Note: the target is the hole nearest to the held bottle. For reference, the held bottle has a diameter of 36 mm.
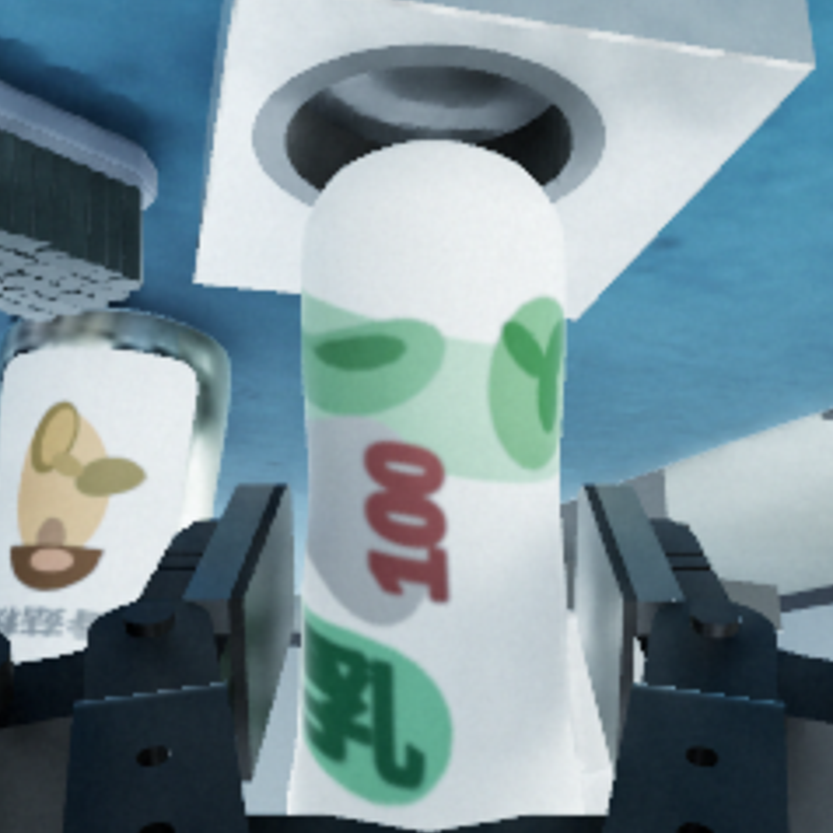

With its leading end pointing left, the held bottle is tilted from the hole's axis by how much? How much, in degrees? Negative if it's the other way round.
0
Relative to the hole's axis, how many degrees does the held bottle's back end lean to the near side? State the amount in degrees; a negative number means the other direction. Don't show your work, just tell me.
-7
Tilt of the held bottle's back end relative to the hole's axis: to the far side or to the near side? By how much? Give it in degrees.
Far side, 7°
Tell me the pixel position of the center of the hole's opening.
x=429, y=150
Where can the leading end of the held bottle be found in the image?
x=432, y=166
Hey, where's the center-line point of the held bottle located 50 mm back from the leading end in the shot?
x=434, y=523
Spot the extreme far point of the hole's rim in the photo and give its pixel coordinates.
x=429, y=217
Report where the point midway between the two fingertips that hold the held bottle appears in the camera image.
x=435, y=566
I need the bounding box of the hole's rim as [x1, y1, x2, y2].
[284, 65, 573, 217]
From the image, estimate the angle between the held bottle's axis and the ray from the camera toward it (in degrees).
67°
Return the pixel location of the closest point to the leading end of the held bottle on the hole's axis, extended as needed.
x=429, y=165
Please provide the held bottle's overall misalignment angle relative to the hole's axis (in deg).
7°
